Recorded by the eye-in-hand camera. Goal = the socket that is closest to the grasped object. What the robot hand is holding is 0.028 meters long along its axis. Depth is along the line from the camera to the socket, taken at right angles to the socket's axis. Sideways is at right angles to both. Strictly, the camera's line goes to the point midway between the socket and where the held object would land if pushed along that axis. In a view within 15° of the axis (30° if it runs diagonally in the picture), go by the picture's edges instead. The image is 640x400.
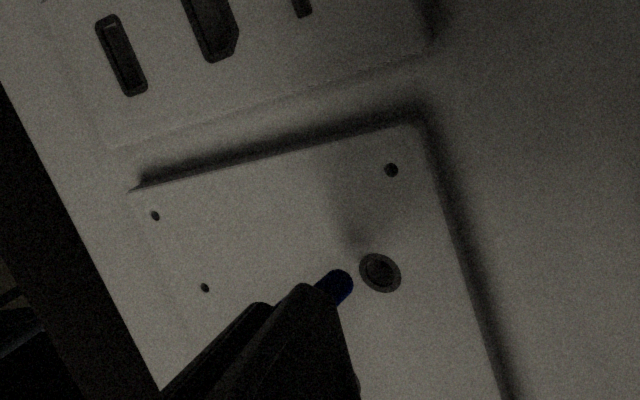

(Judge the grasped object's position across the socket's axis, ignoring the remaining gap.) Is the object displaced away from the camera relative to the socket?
Yes
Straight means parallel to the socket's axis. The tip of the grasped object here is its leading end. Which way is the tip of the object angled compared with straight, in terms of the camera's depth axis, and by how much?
Away from the camera, 11.8°
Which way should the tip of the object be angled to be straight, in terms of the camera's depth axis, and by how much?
Toward the camera, 11.8°
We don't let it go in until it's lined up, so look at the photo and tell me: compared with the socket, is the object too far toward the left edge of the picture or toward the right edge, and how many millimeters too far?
Toward the left edge, 7.1 mm
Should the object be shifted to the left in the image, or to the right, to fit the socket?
It should be shifted to the right.
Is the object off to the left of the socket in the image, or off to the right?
It's off to the left.
